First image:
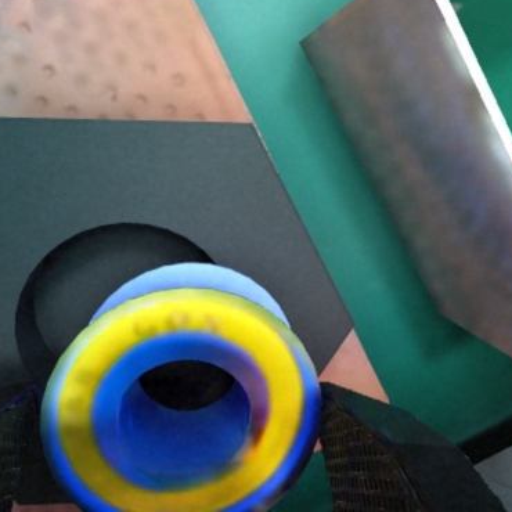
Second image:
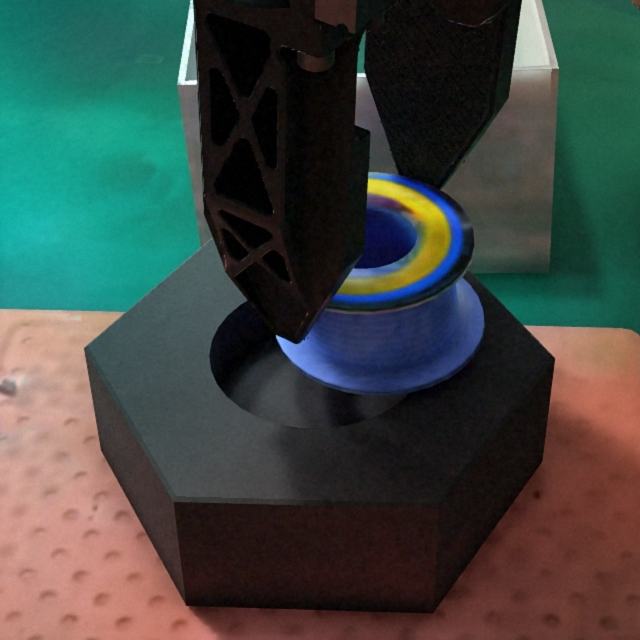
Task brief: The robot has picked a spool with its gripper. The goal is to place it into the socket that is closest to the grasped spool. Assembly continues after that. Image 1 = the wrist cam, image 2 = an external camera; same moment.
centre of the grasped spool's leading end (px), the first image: x=188, y=363
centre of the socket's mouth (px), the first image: x=127, y=328
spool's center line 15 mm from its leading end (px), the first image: x=192, y=407
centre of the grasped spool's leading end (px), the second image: x=379, y=322
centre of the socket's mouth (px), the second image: x=317, y=350
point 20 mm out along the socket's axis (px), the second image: x=315, y=272
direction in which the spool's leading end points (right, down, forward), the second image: [0.04, 0.77, 0.64]
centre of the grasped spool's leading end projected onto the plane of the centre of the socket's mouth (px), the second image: x=379, y=329
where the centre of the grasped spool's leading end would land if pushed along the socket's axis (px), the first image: x=187, y=359
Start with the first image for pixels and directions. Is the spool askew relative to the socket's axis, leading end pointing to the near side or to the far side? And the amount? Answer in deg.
far side, 1.1°
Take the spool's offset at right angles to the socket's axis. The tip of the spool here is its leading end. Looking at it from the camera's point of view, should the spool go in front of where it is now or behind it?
front
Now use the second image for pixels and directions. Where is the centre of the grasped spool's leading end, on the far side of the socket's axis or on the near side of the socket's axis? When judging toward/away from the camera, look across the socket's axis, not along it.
far side
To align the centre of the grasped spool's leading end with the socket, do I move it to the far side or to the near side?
near side
